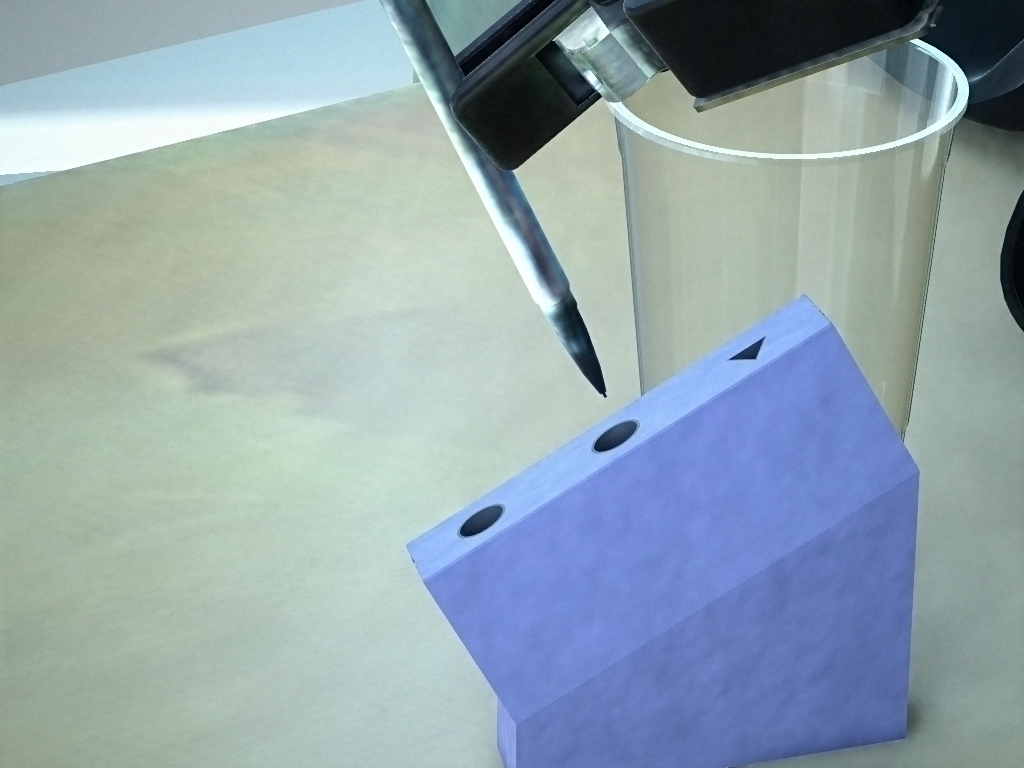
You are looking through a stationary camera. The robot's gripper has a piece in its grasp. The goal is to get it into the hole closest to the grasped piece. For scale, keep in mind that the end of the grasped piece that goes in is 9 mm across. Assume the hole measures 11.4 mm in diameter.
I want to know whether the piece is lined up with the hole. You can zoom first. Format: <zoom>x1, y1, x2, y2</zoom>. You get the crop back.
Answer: <zoom>460, 250, 710, 500</zoom>
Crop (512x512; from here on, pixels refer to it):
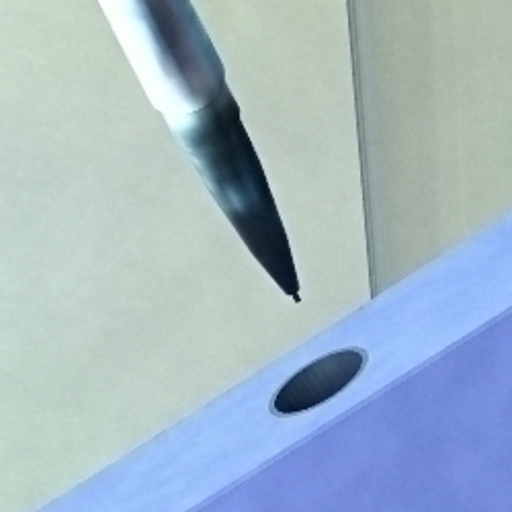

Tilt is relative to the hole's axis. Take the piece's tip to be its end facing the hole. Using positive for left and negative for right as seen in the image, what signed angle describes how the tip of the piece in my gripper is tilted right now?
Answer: 4°

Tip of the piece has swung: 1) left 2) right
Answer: 1

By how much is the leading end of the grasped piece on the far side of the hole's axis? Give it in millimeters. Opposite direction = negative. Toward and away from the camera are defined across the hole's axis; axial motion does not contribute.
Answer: -3.0

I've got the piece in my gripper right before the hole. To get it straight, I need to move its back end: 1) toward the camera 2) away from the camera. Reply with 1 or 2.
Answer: 2

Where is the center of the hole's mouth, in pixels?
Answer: (318, 381)

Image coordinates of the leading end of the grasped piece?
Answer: (297, 300)

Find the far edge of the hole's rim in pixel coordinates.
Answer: (308, 365)

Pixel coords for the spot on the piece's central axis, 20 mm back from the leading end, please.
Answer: (226, 160)

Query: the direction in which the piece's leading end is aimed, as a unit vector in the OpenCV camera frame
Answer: [0.40, 0.76, 0.52]

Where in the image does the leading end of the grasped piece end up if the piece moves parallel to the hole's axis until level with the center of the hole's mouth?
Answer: (345, 377)
